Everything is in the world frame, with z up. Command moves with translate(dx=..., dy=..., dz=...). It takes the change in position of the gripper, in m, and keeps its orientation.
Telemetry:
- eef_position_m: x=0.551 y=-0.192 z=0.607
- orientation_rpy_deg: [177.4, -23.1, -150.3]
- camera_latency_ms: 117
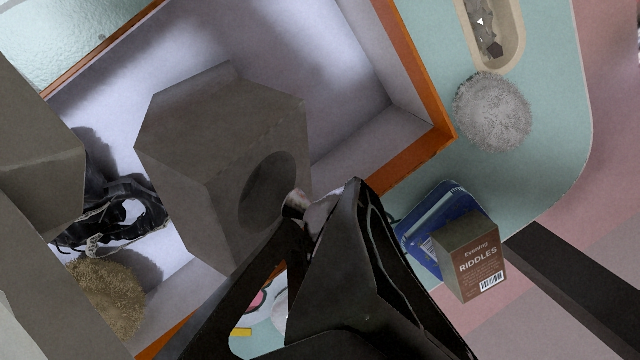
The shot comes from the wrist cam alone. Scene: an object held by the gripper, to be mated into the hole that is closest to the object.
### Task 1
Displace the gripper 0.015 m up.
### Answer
translate(dx=0.000, dy=0.000, dz=0.015)
